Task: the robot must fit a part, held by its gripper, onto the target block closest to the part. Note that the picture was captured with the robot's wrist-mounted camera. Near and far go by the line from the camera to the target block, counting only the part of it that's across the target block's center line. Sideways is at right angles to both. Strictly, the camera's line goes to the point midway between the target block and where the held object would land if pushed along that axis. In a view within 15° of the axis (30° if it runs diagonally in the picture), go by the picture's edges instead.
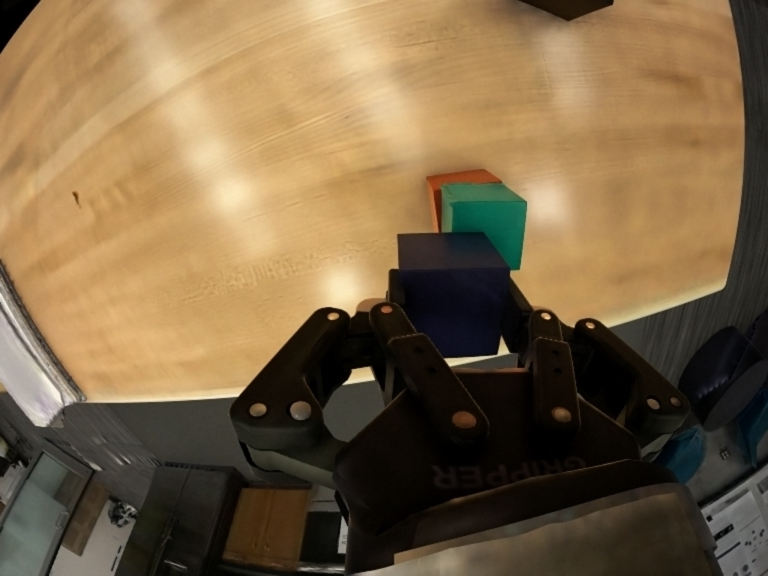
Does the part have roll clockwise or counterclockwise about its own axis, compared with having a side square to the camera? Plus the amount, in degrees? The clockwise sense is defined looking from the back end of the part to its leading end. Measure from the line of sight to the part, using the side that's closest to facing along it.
clockwise, 16°
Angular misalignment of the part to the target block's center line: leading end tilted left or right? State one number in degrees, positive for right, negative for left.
-1
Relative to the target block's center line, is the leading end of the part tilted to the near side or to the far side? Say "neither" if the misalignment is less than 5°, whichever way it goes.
neither
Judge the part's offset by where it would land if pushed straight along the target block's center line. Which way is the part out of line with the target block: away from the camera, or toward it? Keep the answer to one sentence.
It is out of line away from the camera.
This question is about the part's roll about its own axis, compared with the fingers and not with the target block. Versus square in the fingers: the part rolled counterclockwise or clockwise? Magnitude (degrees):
counterclockwise, 6°
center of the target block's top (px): [487, 238]
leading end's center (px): [440, 271]
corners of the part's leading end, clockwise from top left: [397, 233], [483, 231], [477, 305], [399, 308]
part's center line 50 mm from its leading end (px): [453, 318]
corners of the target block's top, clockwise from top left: [449, 201], [528, 200], [520, 271], [448, 273]
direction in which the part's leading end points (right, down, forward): [0.02, -0.47, 0.88]
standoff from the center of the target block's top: 1.9 mm
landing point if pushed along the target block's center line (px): [440, 270]
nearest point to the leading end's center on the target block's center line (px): [488, 239]
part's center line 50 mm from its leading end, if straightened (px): [453, 320]
